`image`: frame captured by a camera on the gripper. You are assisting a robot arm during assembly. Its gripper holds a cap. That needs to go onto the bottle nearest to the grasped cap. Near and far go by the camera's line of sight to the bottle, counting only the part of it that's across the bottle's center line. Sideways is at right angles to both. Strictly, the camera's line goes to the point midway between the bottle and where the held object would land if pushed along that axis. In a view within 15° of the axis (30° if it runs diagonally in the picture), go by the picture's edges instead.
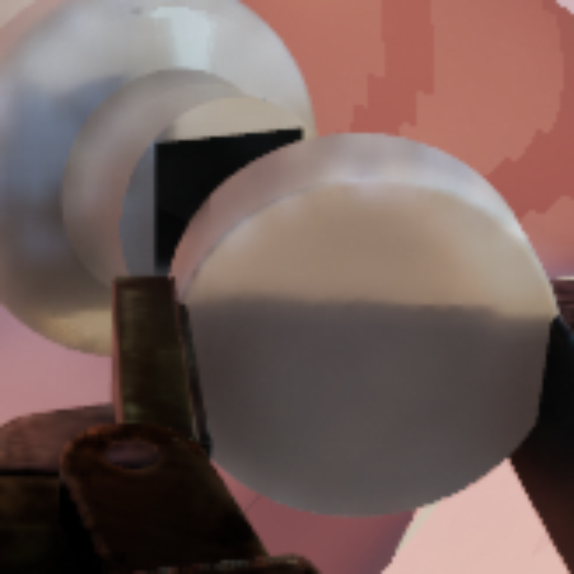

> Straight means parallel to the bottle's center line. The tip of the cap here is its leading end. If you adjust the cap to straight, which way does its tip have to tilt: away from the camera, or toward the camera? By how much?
Toward the camera, 19 degrees
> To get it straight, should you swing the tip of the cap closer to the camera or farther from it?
closer
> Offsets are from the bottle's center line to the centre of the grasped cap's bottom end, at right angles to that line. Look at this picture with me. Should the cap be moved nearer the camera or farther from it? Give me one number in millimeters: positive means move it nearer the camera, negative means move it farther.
-2.7 mm
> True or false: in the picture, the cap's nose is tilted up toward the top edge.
True
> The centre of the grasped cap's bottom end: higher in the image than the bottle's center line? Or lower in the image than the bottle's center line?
Lower
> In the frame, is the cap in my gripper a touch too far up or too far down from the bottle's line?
down
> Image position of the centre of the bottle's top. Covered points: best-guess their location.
(230, 215)
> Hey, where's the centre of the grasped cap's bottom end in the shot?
(348, 302)
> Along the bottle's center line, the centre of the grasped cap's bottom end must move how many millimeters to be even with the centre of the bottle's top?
32.6 mm
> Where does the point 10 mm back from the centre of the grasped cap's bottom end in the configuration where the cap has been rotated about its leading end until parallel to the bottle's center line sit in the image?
(402, 330)
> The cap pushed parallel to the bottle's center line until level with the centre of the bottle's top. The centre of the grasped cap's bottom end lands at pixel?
(204, 226)
